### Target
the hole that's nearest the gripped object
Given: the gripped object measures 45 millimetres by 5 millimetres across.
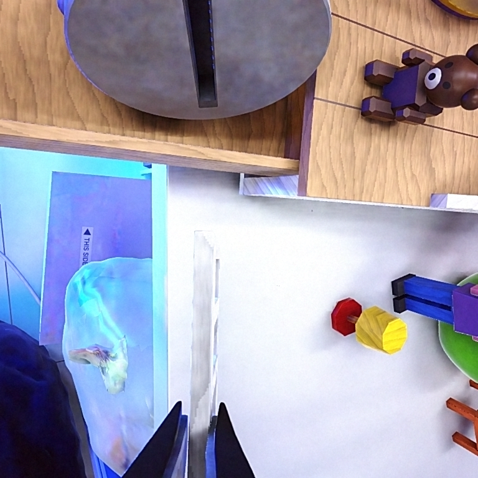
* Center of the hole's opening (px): x=203, y=57
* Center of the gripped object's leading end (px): x=209, y=237
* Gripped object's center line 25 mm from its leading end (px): x=207, y=320
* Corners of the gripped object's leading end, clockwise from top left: x=193, y=230, x=214, y=230, x=220, y=243, x=206, y=242
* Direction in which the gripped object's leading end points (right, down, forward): [0.02, -1.00, 0.08]
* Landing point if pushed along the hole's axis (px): x=199, y=90
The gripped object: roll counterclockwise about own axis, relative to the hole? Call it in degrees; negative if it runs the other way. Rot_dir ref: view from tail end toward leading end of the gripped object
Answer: 0.8
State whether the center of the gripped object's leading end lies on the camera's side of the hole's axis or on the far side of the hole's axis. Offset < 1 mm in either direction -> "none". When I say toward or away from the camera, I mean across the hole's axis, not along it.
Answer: Far side
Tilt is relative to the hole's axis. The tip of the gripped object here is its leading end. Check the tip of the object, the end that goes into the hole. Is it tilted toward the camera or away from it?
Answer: Toward the camera
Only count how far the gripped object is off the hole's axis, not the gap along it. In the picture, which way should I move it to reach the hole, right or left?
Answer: right
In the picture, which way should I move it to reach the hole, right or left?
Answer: right
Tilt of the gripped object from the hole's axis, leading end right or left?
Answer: Right
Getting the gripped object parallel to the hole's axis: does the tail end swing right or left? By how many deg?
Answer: Right, 5.3°
